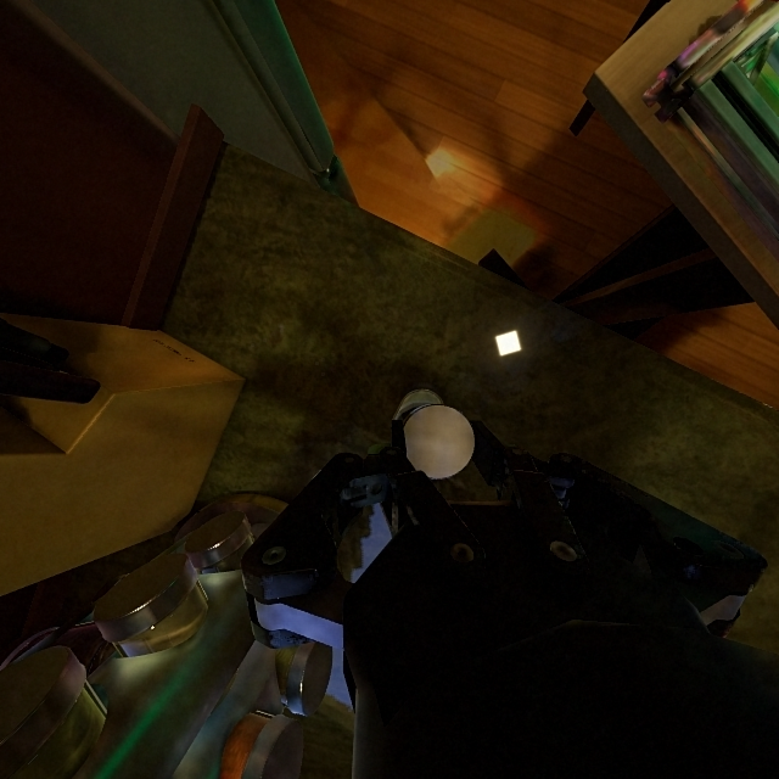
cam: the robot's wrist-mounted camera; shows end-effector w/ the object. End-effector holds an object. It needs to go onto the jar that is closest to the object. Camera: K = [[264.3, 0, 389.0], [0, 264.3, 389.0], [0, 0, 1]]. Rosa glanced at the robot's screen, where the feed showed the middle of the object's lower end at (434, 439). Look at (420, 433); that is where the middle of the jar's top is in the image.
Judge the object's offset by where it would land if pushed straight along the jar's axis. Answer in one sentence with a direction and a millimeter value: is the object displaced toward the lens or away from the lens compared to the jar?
It is displaced 1.7 mm away from the lens.
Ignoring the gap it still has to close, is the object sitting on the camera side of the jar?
No
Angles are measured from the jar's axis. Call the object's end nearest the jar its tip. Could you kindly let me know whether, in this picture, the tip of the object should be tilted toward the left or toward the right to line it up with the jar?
The tip should be tilted toward the right.
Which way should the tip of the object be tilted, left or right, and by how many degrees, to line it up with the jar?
Right, 8 degrees
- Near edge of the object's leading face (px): (430, 403)
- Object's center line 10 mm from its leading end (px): (437, 440)
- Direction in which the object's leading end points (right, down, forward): [0.00, 0.09, 1.00]
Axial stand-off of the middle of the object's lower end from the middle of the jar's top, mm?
Unclear from this far: probably 0 to 11 mm. A closer look would help.
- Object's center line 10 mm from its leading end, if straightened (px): (435, 444)
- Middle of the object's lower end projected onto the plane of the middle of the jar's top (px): (433, 435)
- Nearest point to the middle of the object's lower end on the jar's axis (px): (420, 437)
